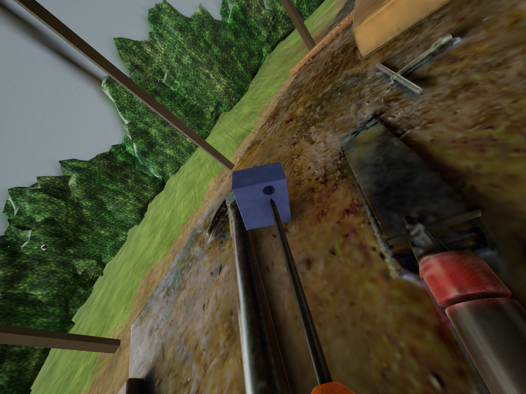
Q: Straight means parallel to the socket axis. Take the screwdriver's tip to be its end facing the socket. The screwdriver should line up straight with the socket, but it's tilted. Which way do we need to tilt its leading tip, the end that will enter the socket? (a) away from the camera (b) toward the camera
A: b

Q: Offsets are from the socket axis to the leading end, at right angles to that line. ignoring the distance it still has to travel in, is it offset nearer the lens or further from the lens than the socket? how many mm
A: further from the lens, 3 mm

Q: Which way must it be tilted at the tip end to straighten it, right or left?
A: right

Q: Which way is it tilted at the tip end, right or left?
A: left
